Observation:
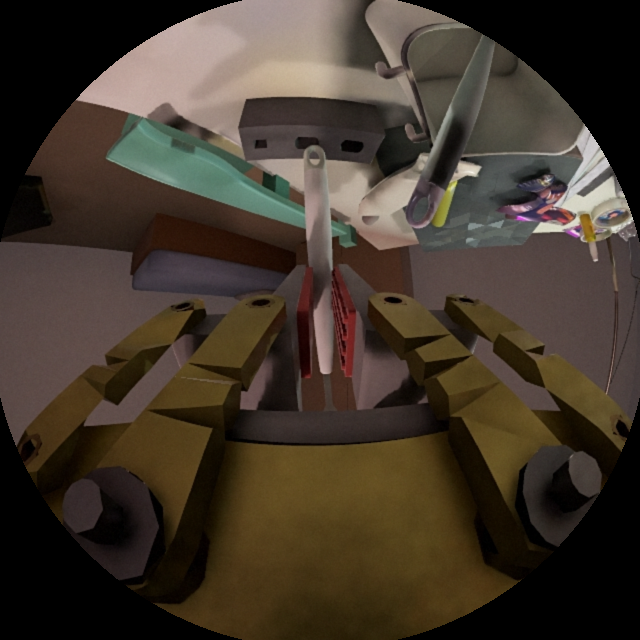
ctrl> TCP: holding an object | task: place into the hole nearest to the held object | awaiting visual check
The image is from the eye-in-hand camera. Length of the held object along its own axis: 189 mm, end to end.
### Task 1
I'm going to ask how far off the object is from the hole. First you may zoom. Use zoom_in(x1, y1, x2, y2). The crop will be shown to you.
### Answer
zoom_in(250, 80, 380, 210)
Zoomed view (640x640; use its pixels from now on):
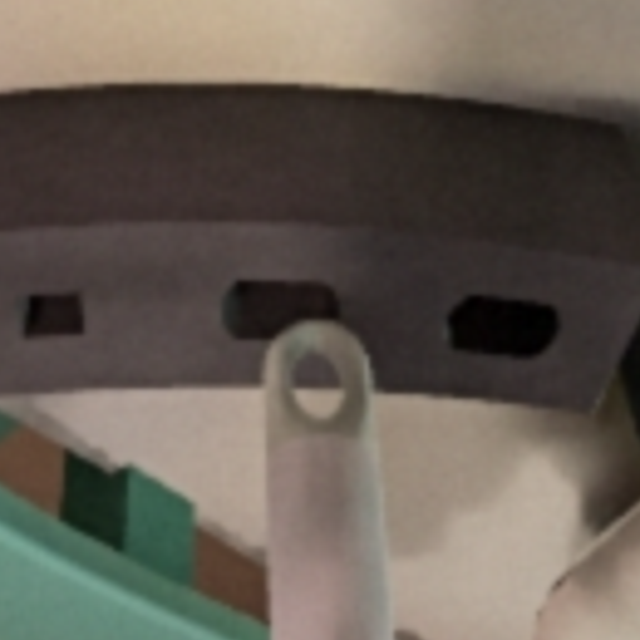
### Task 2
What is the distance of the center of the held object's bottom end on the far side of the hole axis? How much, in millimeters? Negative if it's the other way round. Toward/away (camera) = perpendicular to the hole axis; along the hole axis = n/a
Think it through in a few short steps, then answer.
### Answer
Leading end at (313, 329), hole at (279, 311)
Gap along the axis ≈ 12.2 mm
Pushed straight in, it lands at (311, 272)
Its miss has a component of 37.3 px to the near side
Scale that way ≈ 4.8 px/mm
Offset = 37.3 / 4.8 = 7.8 mm
Final answer: -7.8
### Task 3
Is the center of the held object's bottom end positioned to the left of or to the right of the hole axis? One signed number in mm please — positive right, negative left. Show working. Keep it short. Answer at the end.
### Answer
Leading end at (313, 329), hole at (279, 311)
Gap along the axis ≈ 12.2 mm
Pushed straight in, it lands at (311, 272)
Its miss has a component of 33.1 px right
Scale that way ≈ 7.28 px/mm
Offset = 33.1 / 7.28 = 4.5 mm
Final answer: 4.5
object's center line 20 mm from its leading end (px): (320, 438)
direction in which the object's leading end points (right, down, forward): [-0.05, -1.00, 0.02]
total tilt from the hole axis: 1 degree
